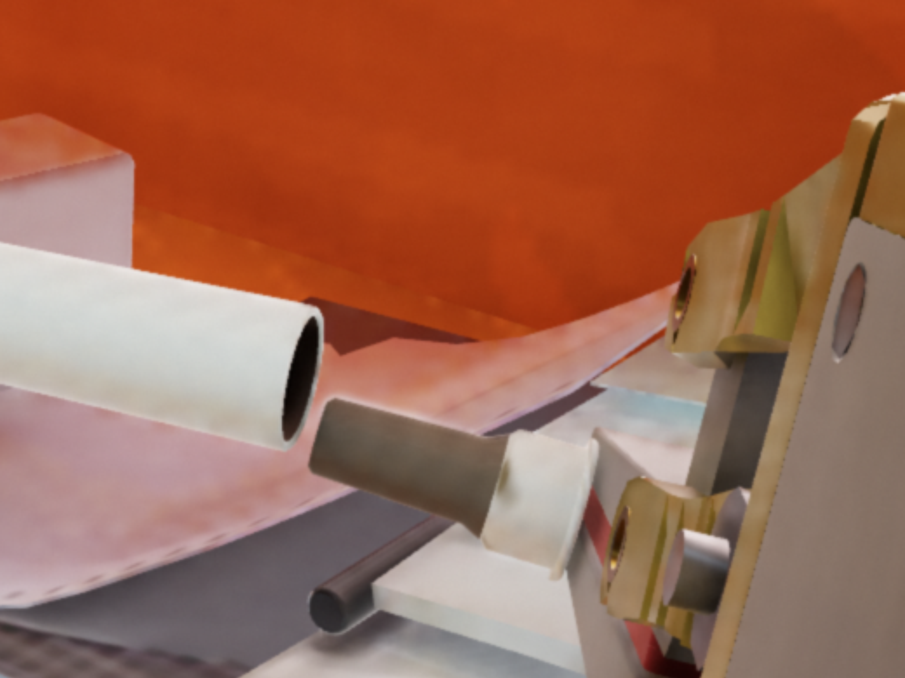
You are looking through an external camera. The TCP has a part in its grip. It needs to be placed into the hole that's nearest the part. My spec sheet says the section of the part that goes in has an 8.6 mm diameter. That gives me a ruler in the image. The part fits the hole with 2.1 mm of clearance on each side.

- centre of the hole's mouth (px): [301, 379]
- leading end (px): [317, 434]
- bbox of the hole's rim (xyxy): [281, 316, 320, 442]
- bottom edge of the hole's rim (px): [288, 442]
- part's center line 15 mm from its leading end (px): [459, 476]
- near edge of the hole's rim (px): [287, 375]
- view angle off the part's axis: 87 deg
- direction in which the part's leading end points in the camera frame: [-0.95, -0.28, 0.17]
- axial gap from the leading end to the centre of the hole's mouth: 1.3 mm
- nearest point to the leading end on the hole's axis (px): [314, 381]
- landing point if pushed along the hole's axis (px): [305, 431]
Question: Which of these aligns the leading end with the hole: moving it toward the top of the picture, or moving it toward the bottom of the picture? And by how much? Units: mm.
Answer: 5.1 mm up
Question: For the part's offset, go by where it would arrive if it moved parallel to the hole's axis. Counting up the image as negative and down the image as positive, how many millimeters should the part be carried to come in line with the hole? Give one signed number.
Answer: -5.1 mm
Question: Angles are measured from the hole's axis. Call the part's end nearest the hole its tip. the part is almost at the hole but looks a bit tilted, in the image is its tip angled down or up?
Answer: its tip is angled up.
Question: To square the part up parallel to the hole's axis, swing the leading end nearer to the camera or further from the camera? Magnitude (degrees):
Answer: 9 deg further
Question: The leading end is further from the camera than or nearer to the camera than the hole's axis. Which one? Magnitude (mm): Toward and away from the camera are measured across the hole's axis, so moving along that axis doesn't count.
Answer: 6.7 mm further
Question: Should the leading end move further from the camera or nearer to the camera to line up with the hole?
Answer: nearer
